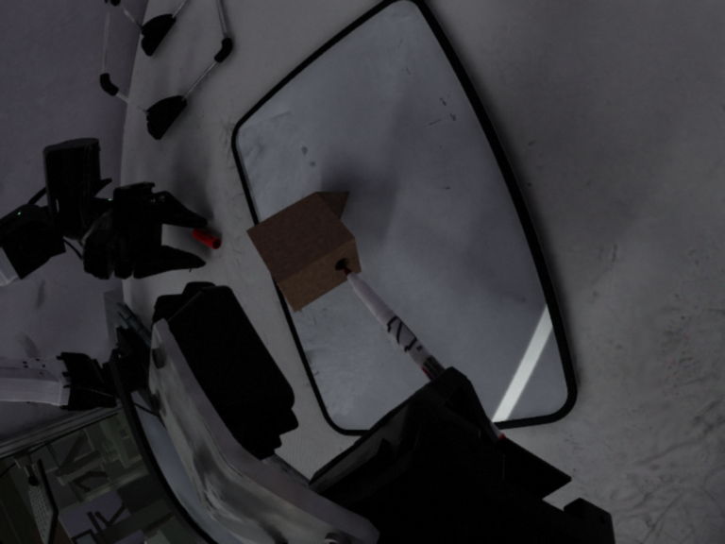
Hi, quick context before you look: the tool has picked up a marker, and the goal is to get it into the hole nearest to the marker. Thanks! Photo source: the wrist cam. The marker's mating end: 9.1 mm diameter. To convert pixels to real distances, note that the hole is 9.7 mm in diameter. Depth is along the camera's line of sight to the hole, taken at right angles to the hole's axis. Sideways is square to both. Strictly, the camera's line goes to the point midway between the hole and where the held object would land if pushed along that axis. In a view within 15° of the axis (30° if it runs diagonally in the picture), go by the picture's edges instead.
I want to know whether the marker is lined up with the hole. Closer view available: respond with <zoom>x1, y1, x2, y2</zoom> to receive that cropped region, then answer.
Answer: <zoom>300, 210, 400, 310</zoom>
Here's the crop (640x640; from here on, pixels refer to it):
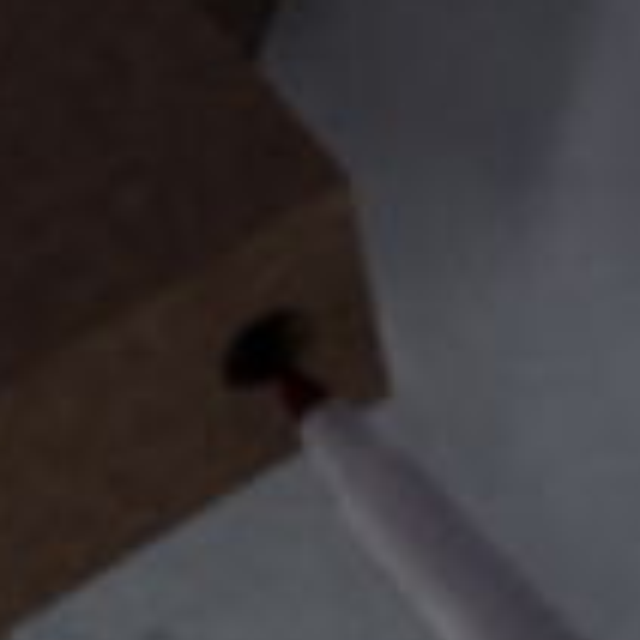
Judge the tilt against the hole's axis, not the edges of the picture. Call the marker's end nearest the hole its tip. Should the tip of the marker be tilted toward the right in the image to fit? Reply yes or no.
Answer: yes
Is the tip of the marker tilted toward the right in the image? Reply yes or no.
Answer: no
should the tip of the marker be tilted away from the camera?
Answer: yes
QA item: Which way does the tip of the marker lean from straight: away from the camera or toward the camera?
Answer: The tip leans 3° toward the camera.
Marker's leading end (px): [279, 369]
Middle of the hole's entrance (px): [269, 348]
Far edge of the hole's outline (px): [287, 371]
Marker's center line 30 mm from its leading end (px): [488, 609]
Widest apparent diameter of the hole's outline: 110 px
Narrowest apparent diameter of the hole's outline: 59 px
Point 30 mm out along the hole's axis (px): [459, 589]
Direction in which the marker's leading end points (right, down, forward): [-0.60, -0.67, 0.45]
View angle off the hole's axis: 57°
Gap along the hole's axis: 2 mm
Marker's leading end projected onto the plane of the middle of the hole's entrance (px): [266, 353]
